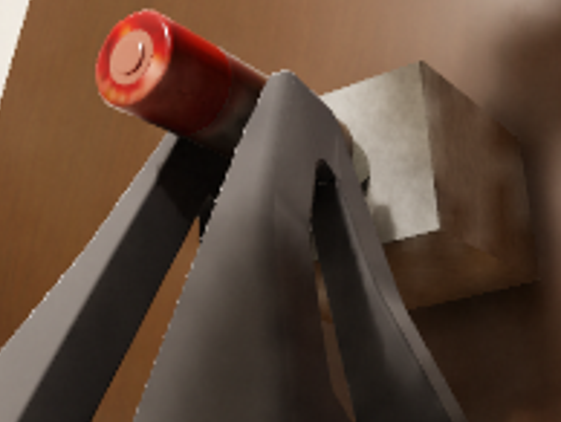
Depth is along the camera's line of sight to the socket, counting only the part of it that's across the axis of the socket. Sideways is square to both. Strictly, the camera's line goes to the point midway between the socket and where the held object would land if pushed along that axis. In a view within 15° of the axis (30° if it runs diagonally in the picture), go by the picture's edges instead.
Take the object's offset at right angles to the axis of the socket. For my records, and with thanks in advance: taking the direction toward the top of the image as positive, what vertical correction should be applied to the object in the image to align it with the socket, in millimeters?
-3.9 mm
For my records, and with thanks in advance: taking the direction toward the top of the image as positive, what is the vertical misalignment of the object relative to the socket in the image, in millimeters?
+3.9 mm
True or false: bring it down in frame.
True
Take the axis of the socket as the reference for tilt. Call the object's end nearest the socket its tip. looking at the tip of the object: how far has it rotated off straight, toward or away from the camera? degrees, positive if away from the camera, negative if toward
+4°
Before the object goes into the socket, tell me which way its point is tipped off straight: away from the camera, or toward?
Away
